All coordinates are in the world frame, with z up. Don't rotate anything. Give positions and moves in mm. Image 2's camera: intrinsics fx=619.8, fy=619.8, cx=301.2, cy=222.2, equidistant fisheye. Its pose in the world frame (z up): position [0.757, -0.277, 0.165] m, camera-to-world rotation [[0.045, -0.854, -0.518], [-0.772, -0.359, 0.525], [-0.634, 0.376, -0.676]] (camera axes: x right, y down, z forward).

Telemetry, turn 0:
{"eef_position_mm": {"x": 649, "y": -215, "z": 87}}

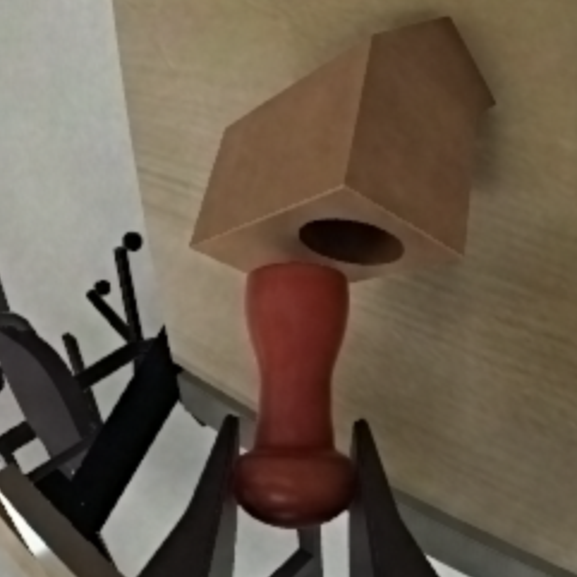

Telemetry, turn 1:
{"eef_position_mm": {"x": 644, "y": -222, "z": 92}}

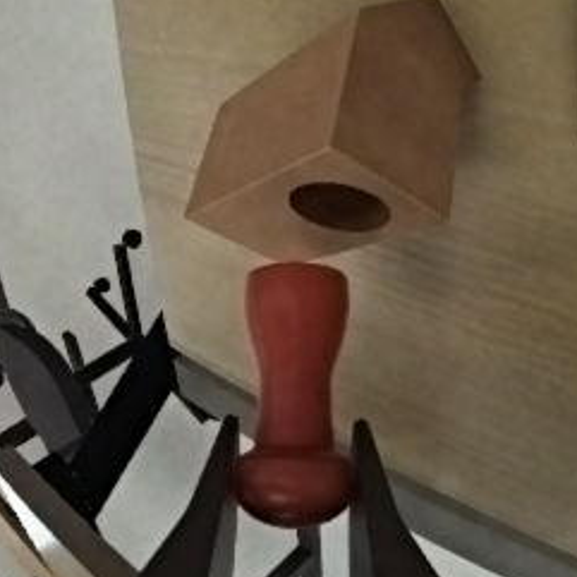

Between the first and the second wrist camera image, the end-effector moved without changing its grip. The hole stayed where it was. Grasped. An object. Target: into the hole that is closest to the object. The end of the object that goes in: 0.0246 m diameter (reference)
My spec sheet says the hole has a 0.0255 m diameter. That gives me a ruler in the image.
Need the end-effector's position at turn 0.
{"x": 649, "y": -215, "z": 87}
